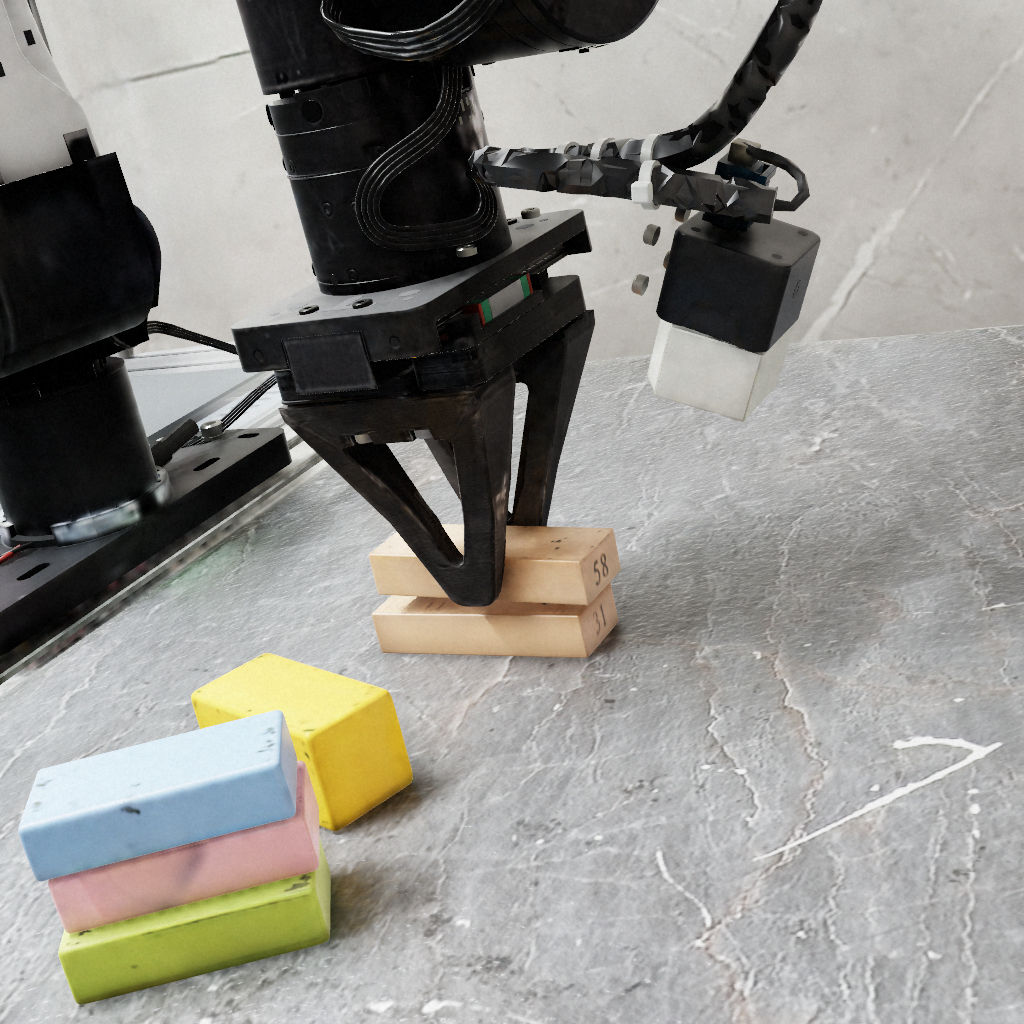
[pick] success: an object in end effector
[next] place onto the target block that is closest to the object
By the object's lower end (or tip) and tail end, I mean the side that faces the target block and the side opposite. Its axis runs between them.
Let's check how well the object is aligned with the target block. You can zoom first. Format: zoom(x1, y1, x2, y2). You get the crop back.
zoom(280, 330, 740, 790)
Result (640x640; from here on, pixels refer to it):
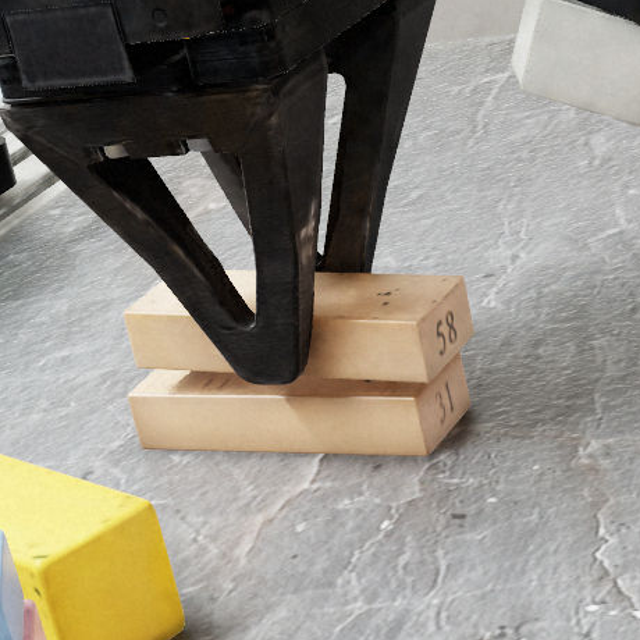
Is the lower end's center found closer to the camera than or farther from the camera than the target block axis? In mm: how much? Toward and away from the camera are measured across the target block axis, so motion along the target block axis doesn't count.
5.9 mm closer
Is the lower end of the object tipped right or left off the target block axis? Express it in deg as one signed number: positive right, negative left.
-2
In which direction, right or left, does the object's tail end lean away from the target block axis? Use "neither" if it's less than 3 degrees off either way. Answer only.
neither
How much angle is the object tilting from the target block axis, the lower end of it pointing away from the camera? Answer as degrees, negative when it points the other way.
+1
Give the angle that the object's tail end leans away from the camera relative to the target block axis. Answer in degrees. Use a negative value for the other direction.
-1
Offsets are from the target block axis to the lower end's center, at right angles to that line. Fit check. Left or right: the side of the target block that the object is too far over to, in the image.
Right
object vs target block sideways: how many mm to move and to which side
3.9 mm, left
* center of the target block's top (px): (289, 371)
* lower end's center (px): (302, 352)
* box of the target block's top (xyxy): [123, 346, 461, 398]
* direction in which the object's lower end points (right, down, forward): [0.19, 0.92, 0.36]
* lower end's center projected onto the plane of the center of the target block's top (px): (308, 377)
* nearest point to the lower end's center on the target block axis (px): (283, 346)
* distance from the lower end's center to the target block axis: 7.1 mm
